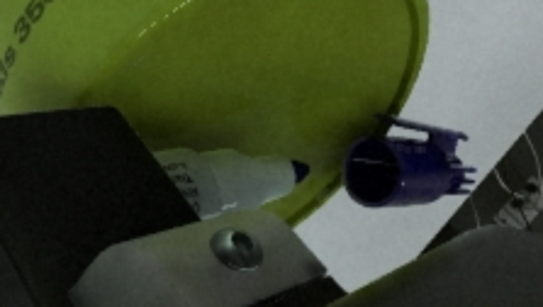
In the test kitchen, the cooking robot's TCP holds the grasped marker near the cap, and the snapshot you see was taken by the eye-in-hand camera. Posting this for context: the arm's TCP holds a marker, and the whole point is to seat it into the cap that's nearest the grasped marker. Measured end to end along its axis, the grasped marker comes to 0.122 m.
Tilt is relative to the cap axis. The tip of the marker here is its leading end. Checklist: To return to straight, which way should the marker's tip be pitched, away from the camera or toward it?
The tip should be pitched 3° away from the camera.
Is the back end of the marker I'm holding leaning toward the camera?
No.
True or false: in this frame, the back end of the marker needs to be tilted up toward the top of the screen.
True
